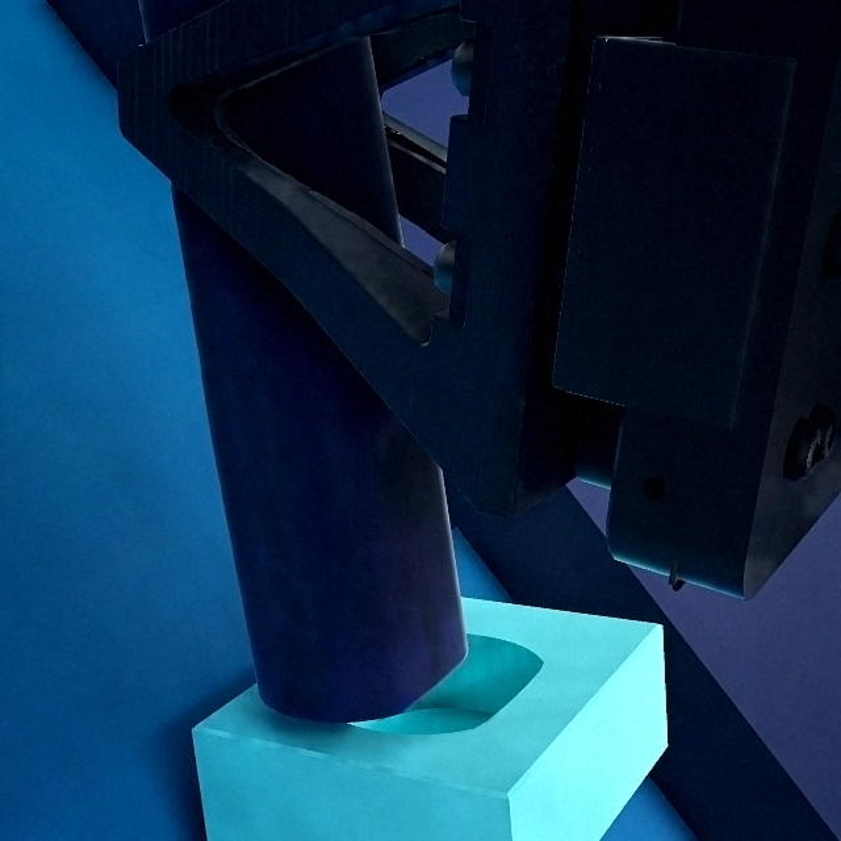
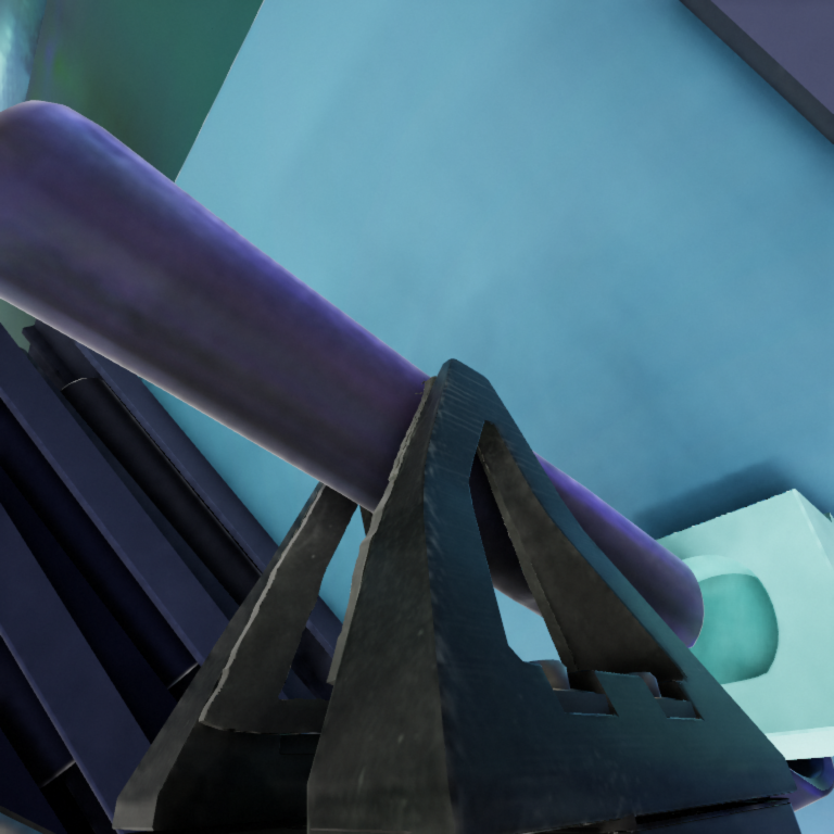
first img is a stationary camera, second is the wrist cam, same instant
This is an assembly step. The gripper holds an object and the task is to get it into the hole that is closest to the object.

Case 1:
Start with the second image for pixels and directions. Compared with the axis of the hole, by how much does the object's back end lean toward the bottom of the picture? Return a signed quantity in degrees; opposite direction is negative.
-3

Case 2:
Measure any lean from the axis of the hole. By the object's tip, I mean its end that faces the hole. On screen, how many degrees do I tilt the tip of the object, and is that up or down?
3°, up

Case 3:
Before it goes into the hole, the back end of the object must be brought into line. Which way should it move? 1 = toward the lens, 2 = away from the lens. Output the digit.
1

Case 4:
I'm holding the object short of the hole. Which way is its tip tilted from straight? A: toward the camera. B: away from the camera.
A

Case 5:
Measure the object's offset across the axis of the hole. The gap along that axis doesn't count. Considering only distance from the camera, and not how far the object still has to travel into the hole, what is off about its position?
It is too far from the camera

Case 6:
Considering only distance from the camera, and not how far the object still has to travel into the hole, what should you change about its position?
Move it closer to the camera
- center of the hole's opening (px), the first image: [431, 679]
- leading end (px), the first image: [365, 678]
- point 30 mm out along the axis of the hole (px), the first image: [415, 508]
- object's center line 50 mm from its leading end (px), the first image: [315, 373]
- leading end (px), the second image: [649, 609]
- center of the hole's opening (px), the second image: [701, 622]
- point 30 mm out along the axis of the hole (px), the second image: [637, 584]
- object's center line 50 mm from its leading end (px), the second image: [533, 532]
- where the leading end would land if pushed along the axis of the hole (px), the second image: [658, 614]
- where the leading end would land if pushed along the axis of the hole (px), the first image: [368, 705]

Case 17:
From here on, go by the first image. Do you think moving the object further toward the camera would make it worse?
Yes

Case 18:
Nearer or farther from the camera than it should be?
nearer

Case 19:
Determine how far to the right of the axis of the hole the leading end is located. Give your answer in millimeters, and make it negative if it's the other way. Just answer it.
-10.6

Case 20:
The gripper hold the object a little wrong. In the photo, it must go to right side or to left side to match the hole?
Right side
